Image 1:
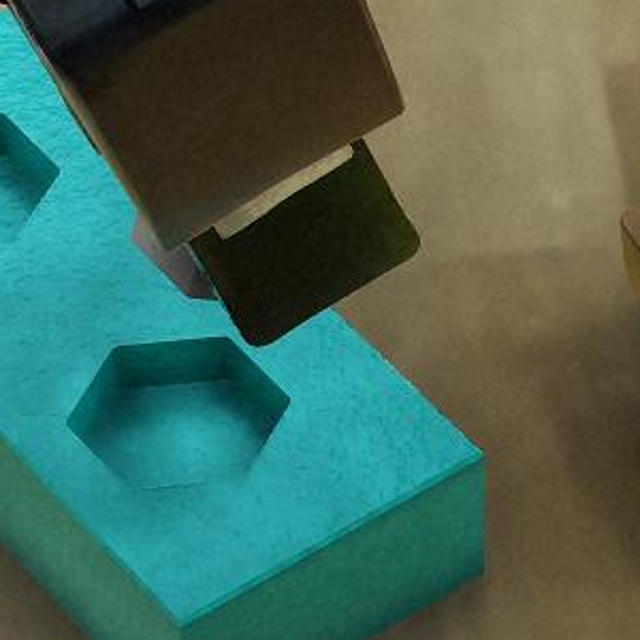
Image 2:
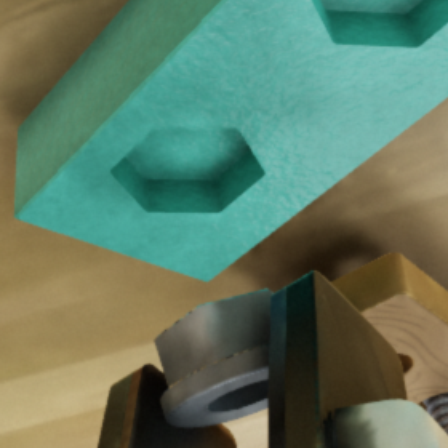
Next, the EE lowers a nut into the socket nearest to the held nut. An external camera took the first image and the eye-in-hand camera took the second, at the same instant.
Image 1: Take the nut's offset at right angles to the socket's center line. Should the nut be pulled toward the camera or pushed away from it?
pulled
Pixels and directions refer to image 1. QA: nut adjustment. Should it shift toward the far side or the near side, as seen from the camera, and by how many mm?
Near side, 1 mm
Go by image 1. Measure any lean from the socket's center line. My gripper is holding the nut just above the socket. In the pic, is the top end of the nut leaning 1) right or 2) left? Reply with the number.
1
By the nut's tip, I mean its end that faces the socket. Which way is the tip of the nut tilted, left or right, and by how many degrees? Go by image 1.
Left, 13 degrees
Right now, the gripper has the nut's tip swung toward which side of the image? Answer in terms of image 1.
Left
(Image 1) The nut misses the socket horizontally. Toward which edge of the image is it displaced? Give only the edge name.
right
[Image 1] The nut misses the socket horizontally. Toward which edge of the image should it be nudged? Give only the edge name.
left
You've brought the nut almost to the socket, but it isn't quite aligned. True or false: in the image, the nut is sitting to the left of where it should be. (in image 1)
False
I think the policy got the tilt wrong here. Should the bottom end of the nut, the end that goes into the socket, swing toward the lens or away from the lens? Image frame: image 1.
away
